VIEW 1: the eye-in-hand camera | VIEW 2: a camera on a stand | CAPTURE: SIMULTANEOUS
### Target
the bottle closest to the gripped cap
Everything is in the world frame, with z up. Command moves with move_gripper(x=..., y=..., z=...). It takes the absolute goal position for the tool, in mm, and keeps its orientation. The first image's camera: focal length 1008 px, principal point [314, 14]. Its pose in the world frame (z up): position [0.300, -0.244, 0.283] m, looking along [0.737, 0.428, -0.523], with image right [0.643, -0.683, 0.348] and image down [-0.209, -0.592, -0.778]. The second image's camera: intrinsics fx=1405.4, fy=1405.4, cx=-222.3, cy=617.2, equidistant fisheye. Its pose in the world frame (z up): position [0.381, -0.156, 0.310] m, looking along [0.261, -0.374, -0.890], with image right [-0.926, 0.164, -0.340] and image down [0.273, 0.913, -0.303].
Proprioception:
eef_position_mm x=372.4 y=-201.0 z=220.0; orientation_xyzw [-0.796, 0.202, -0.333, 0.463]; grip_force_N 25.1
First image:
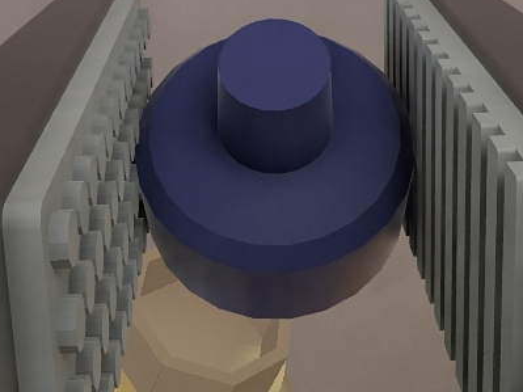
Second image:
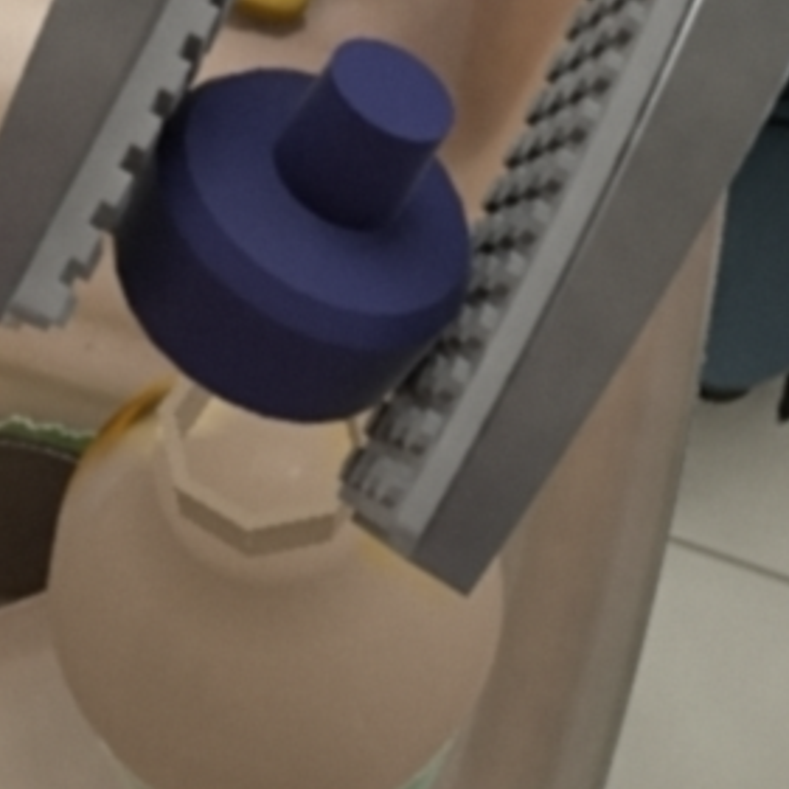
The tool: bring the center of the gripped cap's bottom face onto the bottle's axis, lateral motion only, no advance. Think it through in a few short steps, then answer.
Now at x=372.4 y=-201.0 z=220.0
Move by x=1.5 y=2.0 z=0.0
x: 372.4 + 1.5 = 373.9
y: -201.0 + 2.0 = -199.0
z: 220.0 + 0.0 = 220.0
Answer: move_gripper(x=373.9, y=-199.0, z=220.0)
